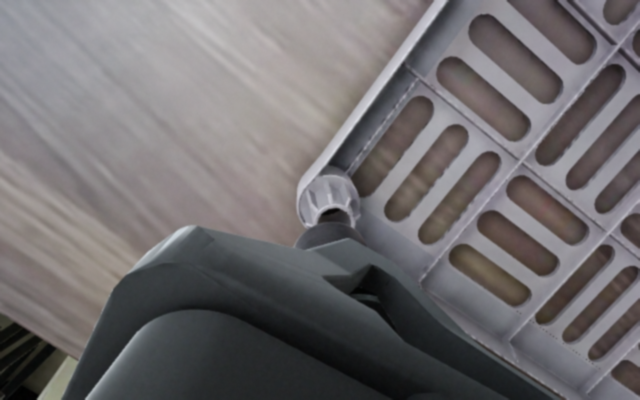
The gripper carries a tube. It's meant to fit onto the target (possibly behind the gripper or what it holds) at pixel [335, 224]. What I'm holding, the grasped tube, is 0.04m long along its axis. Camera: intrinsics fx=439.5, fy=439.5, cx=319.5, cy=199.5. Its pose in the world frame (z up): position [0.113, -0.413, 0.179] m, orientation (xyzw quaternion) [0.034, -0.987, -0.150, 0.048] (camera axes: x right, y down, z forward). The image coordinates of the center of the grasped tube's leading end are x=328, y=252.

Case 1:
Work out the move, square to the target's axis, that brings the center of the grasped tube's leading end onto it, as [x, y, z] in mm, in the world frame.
[-3.4, -3.8, 0.0]
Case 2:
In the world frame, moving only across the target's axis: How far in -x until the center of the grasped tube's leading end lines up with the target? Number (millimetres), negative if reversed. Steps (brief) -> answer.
Move right ≈ 4.5 mm, along [-0.94, -0.34, 0.00]
Move away from the camera ≈ -2.4 mm, along [-0.34, 0.94, 0.00]
x: 4.5 × -0.94 + -2.4 × -0.34 = -3.4 mm
=> 3.4
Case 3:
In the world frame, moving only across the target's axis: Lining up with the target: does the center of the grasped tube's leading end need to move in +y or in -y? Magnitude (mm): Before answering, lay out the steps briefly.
Move right ≈ 4.5 mm, along [-0.94, -0.34, 0.00]
Move away from the camera ≈ -2.4 mm, along [-0.34, 0.94, 0.00]
y: 4.5 × -0.34 + -2.4 × 0.94 = -3.8 mm
=> 3.8 mm -y
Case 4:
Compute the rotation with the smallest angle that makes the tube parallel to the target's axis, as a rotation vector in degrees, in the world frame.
[7, 2, 0]
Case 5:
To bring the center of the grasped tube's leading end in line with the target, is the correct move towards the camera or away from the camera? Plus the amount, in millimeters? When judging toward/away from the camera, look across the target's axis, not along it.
2.4 mm towards
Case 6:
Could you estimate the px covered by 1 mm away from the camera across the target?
2.8
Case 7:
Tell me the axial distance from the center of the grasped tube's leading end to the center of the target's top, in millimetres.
15.0
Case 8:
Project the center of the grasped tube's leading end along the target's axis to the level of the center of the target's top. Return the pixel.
x=324, y=234
